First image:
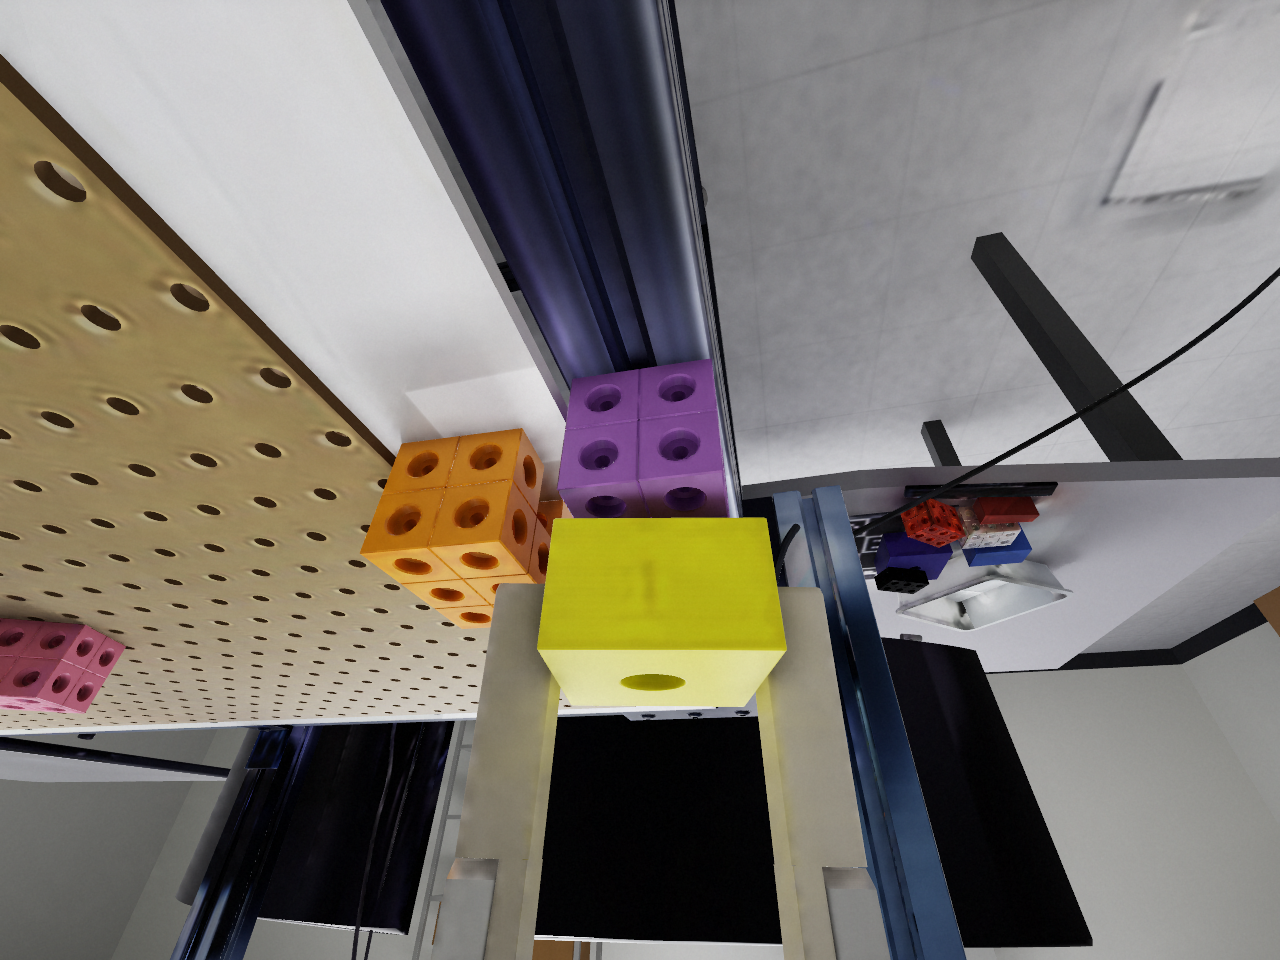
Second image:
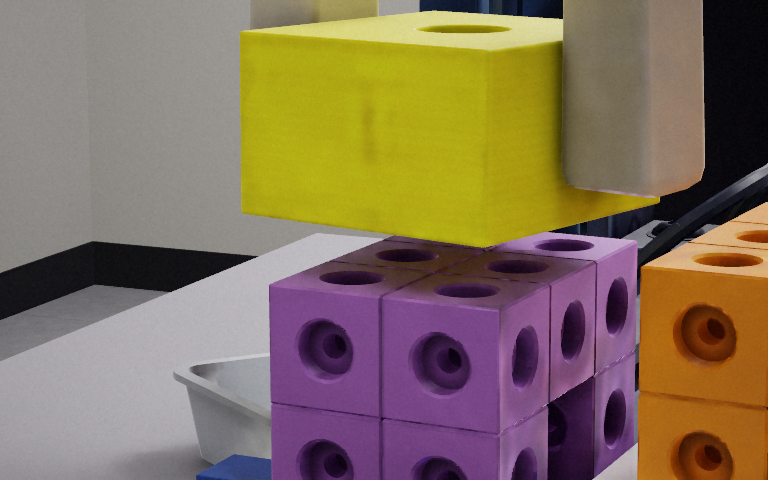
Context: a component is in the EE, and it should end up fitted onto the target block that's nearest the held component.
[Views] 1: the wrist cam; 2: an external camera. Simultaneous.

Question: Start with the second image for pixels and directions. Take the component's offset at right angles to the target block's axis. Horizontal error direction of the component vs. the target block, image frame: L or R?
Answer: L
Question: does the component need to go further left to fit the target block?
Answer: no
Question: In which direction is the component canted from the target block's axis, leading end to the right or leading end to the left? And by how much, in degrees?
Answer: 0°
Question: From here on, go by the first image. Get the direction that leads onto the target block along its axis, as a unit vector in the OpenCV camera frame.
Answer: [0.01, -0.81, 0.59]
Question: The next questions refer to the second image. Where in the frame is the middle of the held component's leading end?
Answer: (453, 208)
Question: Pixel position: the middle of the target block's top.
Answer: (461, 260)
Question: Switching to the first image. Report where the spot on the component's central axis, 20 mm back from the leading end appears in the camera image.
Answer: (659, 640)
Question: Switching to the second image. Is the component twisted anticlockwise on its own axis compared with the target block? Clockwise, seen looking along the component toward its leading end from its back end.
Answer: No
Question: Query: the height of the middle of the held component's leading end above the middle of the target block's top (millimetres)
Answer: 9.3
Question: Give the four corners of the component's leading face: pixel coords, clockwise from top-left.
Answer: (239, 213), (429, 175), (662, 203), (483, 248)
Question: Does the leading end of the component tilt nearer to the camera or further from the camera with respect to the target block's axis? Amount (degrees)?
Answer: 1° nearer
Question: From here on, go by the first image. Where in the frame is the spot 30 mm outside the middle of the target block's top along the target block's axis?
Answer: (659, 646)
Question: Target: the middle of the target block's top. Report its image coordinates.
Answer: (658, 541)
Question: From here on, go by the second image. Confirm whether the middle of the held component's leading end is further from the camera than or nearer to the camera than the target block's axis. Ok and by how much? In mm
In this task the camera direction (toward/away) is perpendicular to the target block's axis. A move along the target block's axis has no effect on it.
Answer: 2.0 mm nearer
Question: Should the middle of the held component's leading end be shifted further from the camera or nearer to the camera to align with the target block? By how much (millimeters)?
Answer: 2.0 mm further
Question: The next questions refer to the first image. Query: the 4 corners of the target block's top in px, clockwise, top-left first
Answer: (554, 489), (724, 470), (737, 580), (613, 589)
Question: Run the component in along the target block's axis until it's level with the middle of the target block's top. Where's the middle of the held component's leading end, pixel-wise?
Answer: (658, 536)
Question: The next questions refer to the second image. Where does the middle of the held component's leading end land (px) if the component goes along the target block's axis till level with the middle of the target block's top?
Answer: (453, 263)
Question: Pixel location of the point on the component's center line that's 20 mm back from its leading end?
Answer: (454, 88)
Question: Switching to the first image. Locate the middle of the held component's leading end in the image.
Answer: (658, 566)
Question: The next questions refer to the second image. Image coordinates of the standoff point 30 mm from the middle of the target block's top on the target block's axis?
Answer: (461, 83)
